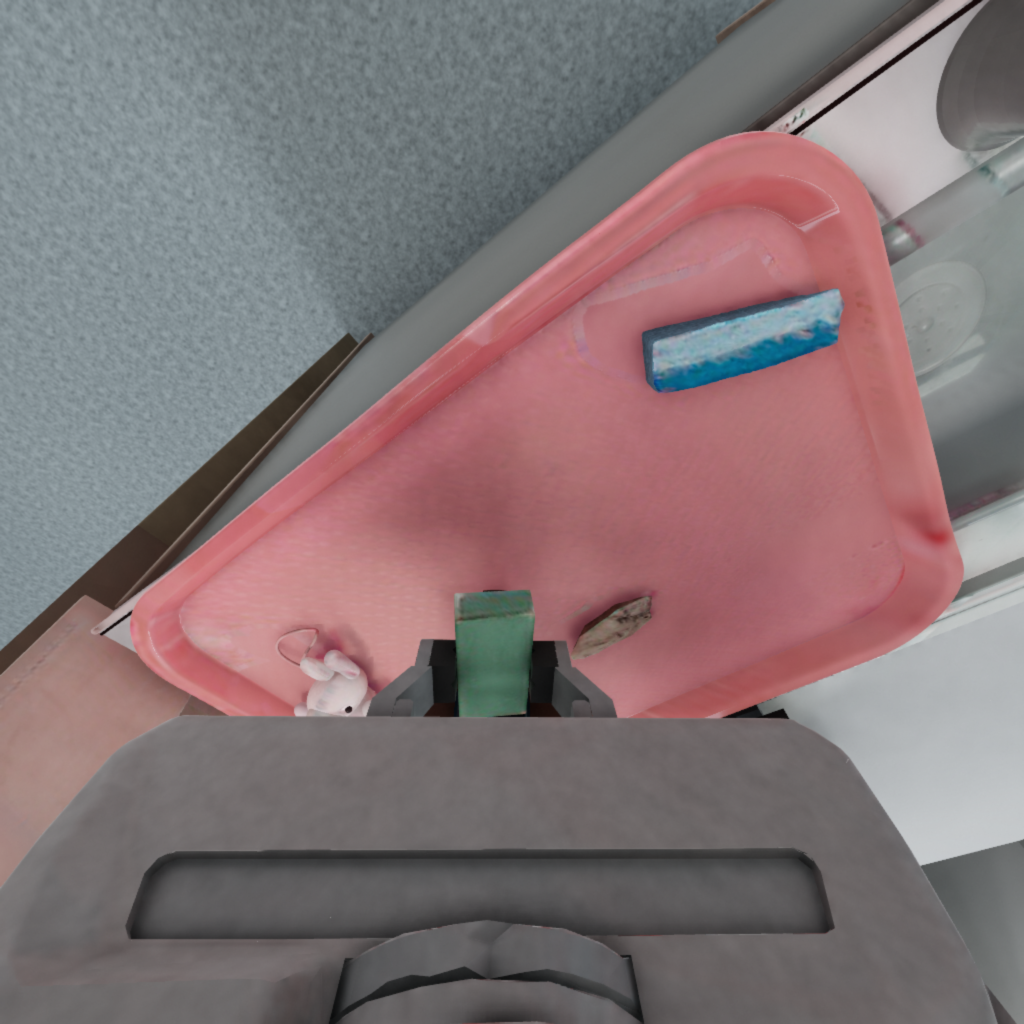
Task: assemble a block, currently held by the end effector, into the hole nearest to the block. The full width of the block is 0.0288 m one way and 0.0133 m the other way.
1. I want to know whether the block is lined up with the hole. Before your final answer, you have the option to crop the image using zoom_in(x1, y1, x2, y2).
zoom_in(430, 560, 610, 740)
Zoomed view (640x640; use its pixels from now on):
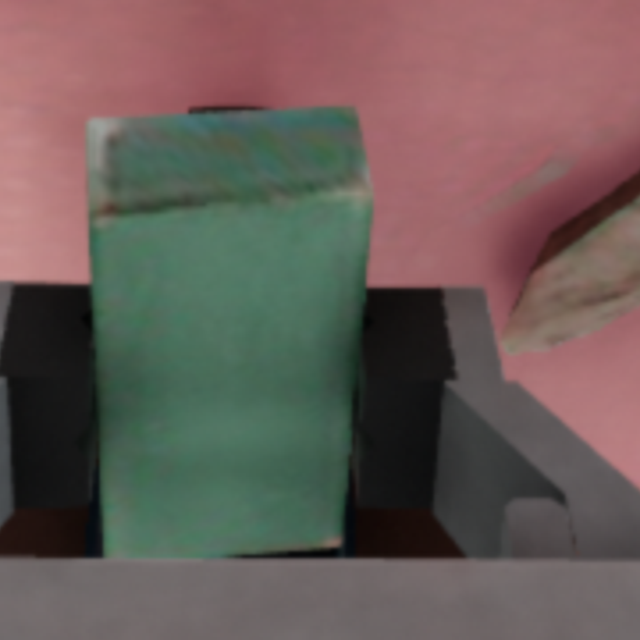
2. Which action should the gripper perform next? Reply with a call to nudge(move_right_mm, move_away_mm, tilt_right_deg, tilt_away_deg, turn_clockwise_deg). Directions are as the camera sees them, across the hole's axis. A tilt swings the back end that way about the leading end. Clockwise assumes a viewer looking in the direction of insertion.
nudge(0.1, 0.1, -1, 1, 6)
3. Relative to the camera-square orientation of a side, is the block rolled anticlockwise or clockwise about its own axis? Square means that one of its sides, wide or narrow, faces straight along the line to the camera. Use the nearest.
anticlockwise
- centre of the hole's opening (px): (220, 523)
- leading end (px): (220, 509)
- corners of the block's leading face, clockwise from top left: (102, 470), (328, 453), (342, 549), (104, 569)
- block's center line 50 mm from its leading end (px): (225, 234)
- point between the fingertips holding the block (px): (227, 322)
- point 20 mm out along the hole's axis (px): (220, 421)
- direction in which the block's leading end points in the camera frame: [-0.04, 0.82, 0.57]
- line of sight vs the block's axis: 33°
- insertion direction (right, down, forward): [-0.02, 0.83, 0.55]
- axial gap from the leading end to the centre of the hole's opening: 0.30 cm
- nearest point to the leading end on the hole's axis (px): (220, 508)
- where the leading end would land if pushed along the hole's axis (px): (220, 524)
